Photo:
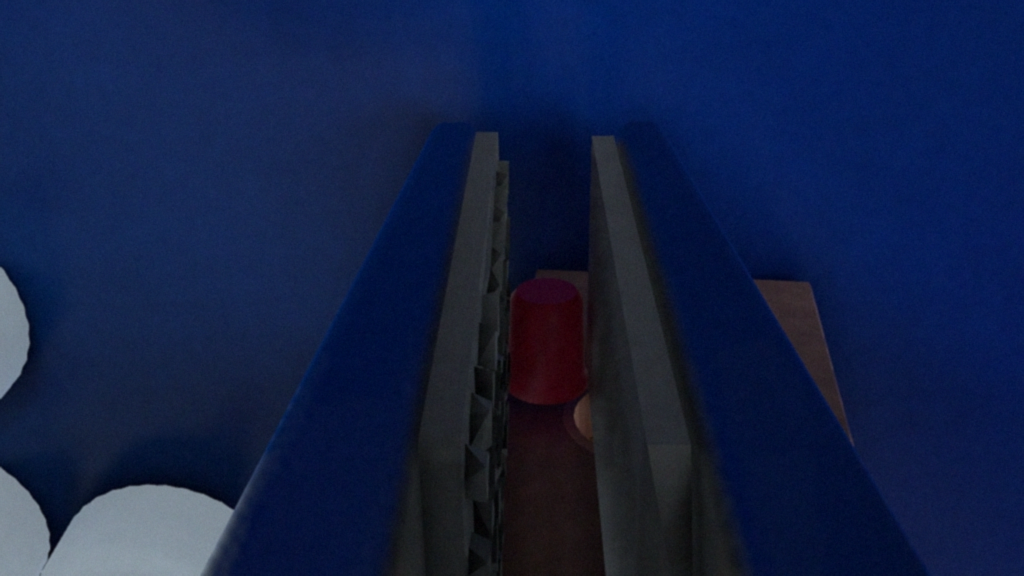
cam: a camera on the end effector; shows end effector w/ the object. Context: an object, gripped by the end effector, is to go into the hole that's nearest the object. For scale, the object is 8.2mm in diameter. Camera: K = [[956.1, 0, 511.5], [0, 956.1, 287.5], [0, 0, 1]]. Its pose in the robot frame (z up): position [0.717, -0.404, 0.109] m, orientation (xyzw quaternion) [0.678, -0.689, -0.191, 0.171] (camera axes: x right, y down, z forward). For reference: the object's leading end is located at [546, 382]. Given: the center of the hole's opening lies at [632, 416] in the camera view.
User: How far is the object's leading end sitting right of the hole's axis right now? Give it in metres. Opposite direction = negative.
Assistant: -0.0086

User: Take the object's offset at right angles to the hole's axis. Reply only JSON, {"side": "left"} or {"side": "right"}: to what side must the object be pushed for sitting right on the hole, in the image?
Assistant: {"side": "right"}

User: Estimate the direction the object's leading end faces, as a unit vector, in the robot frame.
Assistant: [-1.00, 0.01, 0.08]

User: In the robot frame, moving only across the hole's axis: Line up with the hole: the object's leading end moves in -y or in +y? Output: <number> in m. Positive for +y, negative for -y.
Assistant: -0.0086

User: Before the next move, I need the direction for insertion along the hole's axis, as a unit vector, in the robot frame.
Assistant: [-1.00, 0.00, 0.00]

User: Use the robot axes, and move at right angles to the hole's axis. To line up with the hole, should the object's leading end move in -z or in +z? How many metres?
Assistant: -z, 0.0001 m

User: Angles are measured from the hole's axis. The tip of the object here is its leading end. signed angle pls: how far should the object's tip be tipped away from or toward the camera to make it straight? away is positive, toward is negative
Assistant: +4°

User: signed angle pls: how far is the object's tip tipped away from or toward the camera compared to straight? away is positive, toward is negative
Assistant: -4°
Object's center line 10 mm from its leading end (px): [546, 290]
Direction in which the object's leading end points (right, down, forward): [0.01, 0.90, 0.43]
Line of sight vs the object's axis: 59°
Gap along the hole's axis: 0.0043 m
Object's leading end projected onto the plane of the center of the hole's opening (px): [546, 417]
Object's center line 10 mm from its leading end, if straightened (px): [545, 294]
